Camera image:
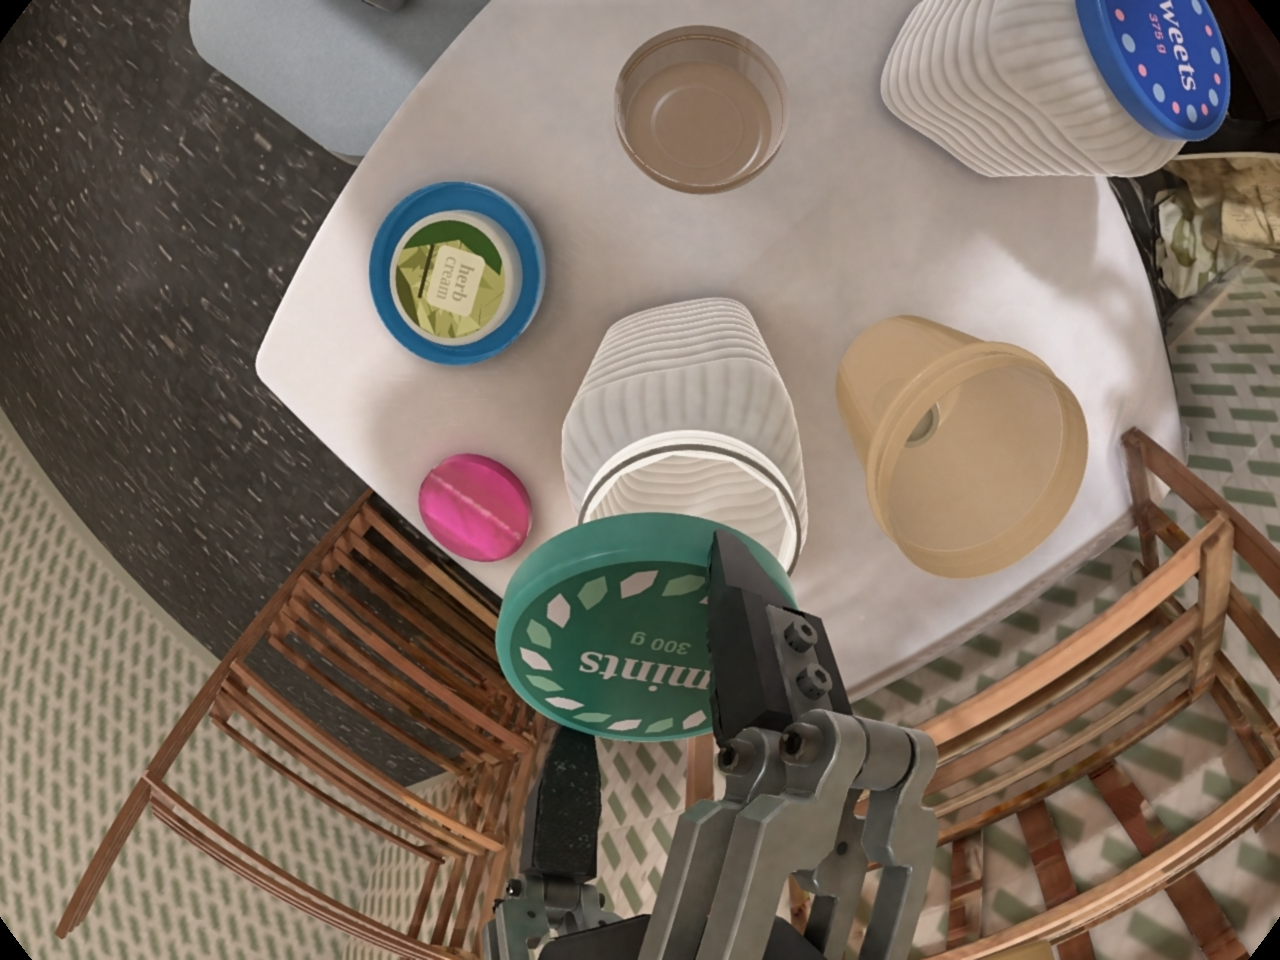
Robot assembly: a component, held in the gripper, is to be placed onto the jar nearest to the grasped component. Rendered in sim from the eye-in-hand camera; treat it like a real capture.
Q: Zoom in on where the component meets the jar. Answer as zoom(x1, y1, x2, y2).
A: zoom(390, 310, 930, 850)
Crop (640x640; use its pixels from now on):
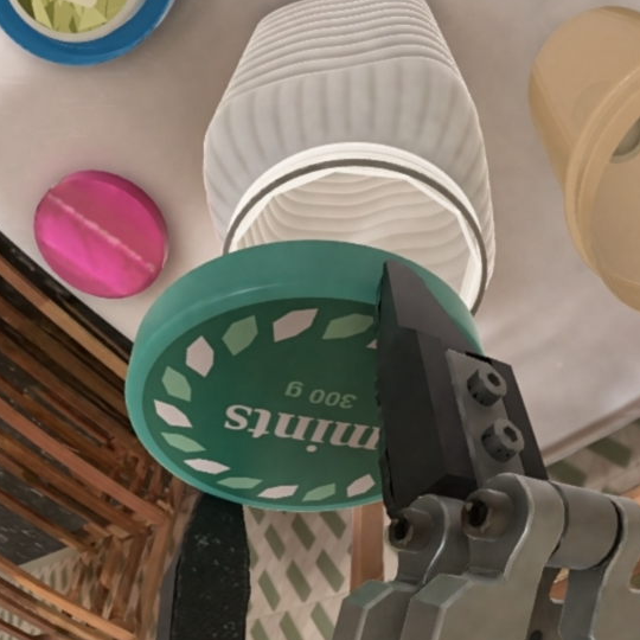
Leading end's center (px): (307, 382)
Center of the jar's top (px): (354, 282)
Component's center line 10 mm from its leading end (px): (308, 413)
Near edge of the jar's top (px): (361, 159)
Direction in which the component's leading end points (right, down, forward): [0.00, -0.53, 0.85]
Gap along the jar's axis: 50 mm
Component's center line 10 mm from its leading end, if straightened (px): (304, 412)
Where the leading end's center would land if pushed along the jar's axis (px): (318, 268)

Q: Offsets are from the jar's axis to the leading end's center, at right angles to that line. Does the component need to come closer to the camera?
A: No.

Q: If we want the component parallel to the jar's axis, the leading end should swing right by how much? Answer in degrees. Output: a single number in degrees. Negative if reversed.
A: 5

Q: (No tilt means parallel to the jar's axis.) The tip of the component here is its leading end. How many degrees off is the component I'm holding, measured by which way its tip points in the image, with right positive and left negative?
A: -5°

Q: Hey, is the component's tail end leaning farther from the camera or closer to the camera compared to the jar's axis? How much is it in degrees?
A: Farther, 3 deg
